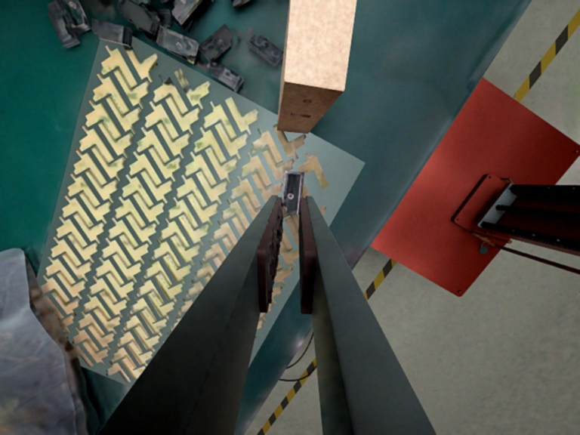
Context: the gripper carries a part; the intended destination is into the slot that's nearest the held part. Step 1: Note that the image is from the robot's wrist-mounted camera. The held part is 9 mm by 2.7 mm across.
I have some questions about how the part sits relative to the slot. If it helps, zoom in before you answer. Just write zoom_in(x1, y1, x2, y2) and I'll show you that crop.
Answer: zoom_in(220, 70, 380, 230)
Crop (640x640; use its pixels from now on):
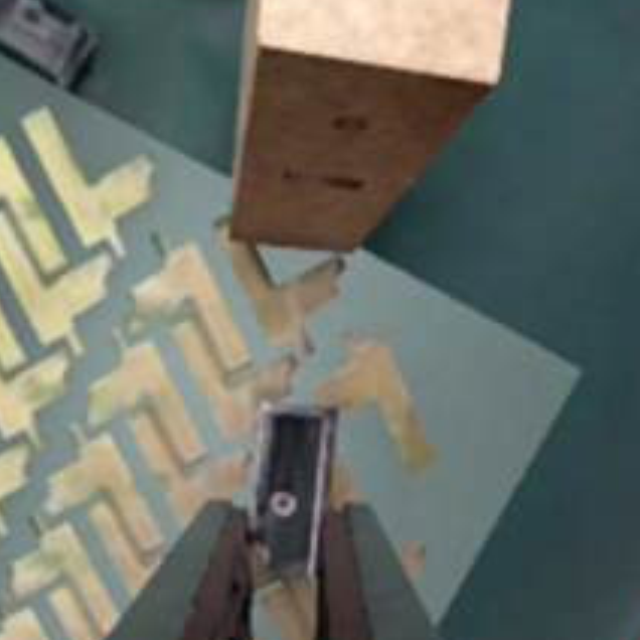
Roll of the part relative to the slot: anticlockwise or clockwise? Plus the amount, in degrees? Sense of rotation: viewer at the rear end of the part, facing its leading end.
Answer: clockwise, 13.8°
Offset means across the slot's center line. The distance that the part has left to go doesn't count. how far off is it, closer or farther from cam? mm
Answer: closer, 3 mm
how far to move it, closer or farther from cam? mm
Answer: farther, 3 mm
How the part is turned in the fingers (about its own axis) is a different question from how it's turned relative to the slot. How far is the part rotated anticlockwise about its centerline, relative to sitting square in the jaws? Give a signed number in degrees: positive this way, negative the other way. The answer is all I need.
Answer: -21.7
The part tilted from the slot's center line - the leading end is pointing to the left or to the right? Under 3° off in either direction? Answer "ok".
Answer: ok
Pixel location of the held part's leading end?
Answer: [300, 404]
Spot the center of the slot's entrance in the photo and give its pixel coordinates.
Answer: [323, 180]
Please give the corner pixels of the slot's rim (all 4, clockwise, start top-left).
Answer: [284, 169], [366, 181], [360, 190], [281, 179]
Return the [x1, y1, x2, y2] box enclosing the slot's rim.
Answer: [281, 169, 366, 190]
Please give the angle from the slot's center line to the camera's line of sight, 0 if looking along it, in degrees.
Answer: 72.0°
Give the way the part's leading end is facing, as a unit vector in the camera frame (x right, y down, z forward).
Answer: [0.09, -0.98, -0.18]
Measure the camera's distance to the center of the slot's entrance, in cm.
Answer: 10.1 cm
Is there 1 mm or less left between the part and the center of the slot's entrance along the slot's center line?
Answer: no
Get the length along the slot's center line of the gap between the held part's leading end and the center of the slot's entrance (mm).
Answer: 26 mm
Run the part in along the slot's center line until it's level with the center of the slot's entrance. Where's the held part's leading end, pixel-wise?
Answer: [324, 171]
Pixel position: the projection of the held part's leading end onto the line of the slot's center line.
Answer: [300, 405]
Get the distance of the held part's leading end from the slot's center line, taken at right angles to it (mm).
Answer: 3 mm
